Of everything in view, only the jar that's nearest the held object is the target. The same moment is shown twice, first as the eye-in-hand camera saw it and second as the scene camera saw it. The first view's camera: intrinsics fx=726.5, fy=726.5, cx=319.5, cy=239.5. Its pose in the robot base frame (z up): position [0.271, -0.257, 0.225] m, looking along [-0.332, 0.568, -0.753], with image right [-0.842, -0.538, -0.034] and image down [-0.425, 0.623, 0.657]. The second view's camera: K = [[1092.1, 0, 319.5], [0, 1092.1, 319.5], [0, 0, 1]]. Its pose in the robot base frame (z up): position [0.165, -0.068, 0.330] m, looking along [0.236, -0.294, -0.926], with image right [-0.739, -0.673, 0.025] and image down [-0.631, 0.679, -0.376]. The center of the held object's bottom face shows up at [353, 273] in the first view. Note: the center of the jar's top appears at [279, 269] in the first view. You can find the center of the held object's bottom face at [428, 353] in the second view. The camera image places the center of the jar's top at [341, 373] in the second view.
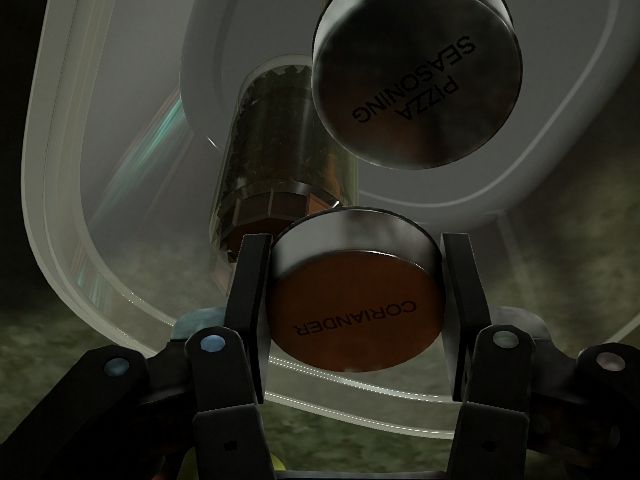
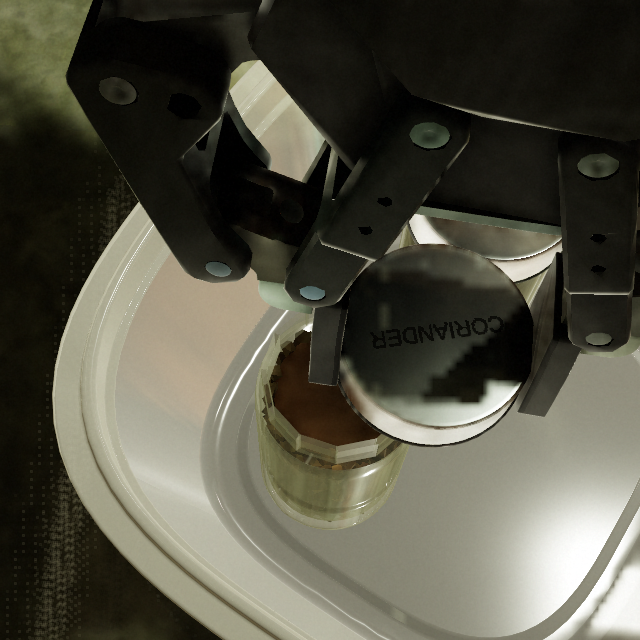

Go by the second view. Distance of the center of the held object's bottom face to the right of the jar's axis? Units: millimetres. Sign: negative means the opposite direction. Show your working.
Leading end at [428, 353], jar at [341, 373]
Gap along the axis ≈ 6.9 mm
Pushed straight on, it lands at [424, 364]
Its miss has a component of 79.3 px to the right
Scale that way ≈ 4.26 px/mm
Offset = 79.3 / 4.26 = 18.6 mm
Final answer: 18.6
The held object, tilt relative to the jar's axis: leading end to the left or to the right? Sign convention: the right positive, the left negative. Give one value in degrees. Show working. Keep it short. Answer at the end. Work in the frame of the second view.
Leading end at [428, 353]
10 mm back along its center line: [434, 339]
If it were straight, that would be at [433, 338]
The difference has a component of 0.6 px to the right
At about 4.53 px/mm, that's 0.6 / 4.53 = 0.1 mm
Its rear end leans asin(0.1 / 10) = 1° that way, so its leading end points to the left
Final answer: -1
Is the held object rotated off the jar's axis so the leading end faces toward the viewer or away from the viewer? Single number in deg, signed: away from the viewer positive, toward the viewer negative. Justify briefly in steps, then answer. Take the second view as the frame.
If it were straight, the held object would be seen about 21° from end-on
It's seen about 21° from end-on
Its rear end leans 21 - 21 = 0°
Final answer: 0
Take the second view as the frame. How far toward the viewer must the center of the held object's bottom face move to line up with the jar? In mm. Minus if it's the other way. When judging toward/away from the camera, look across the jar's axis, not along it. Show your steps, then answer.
The second view: leading end at [428, 353], jar at [341, 373]
The first view: leading end at [353, 273], jar at [279, 269]
Let g be the gap along the axis, d the offset away from the second view's camera, and s the offset to the right in the second view
s ≈ 18.6 mm
In the second view it looks 7.0 mm out along the axis: 0.33 g + 0.94 d - 0.1 s = 7.0
In the first view it looks -1.0 mm out along the axis: 0.69 g - 0.72 d - 0.03 s = -1.0
Solving: g = 6.7 mm, d = 7.1 mm
Final answer: 7.1
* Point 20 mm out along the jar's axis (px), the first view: [273, 326]
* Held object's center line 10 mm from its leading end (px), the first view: [353, 303]
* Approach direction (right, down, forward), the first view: [0.03, -0.66, 0.75]
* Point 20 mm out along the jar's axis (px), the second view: [345, 343]
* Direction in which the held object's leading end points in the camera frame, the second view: [-0.03, 0.36, 0.93]
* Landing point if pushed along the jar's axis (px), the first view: [353, 254]
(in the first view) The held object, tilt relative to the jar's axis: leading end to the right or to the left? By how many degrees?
1° left
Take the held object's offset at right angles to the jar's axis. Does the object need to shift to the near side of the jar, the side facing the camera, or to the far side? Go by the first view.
far
